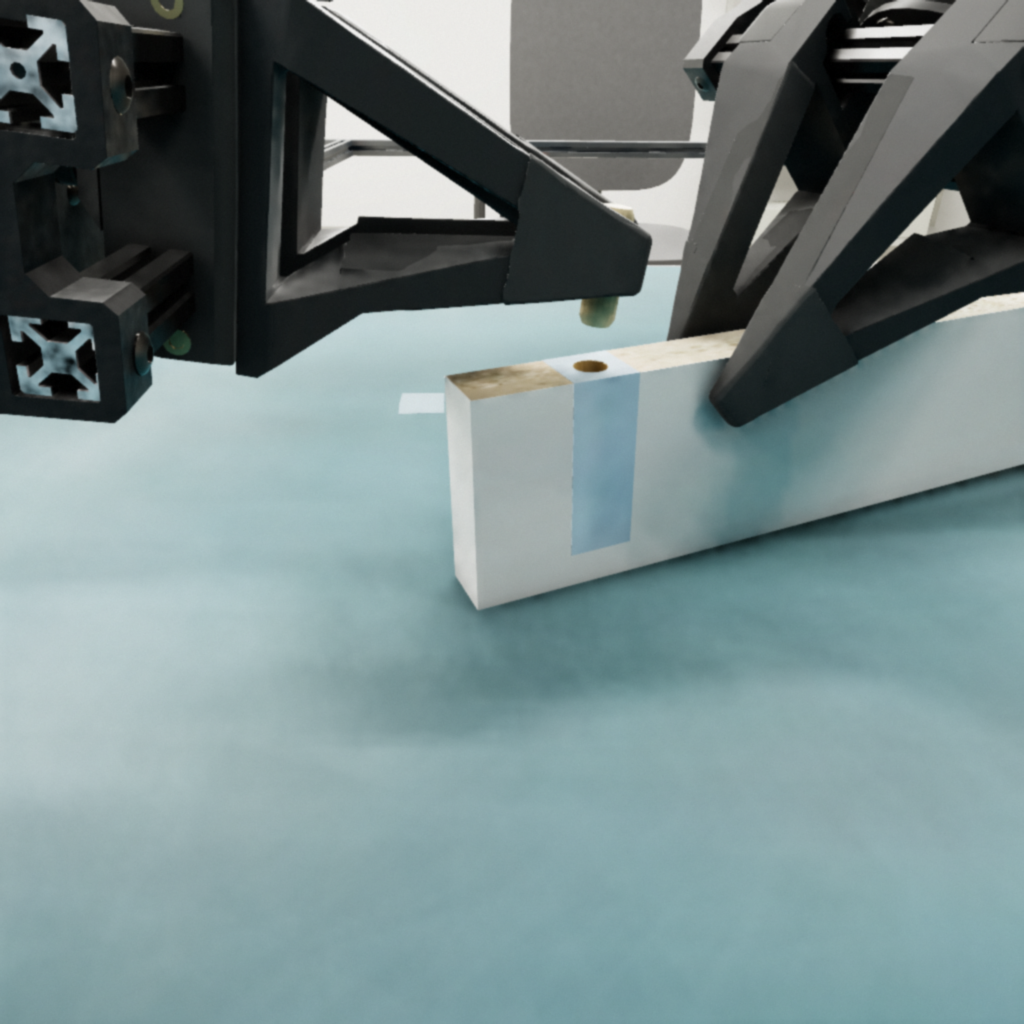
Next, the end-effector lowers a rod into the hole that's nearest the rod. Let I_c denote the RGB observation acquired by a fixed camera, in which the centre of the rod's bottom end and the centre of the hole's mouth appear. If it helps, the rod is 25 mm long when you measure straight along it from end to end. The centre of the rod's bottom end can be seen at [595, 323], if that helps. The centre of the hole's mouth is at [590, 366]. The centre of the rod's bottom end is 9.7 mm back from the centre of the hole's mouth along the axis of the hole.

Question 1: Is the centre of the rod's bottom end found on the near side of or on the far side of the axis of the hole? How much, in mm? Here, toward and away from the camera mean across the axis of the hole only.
0.6 mm to the far side
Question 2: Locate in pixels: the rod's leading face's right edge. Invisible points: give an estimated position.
[613, 326]
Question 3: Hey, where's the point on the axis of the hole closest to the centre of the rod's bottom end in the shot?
[592, 324]
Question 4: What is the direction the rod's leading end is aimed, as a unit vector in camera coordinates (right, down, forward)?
[-0.13, 0.86, 0.49]
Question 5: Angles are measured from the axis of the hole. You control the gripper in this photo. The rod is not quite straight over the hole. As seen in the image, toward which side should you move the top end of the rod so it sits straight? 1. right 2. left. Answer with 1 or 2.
2
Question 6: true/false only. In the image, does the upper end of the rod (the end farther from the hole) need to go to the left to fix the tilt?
true
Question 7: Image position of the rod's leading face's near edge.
[595, 328]
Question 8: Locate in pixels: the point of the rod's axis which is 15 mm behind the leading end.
[608, 254]
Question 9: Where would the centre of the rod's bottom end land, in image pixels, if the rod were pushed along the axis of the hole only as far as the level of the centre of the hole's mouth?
[593, 365]
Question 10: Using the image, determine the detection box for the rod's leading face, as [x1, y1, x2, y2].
[578, 318, 613, 329]
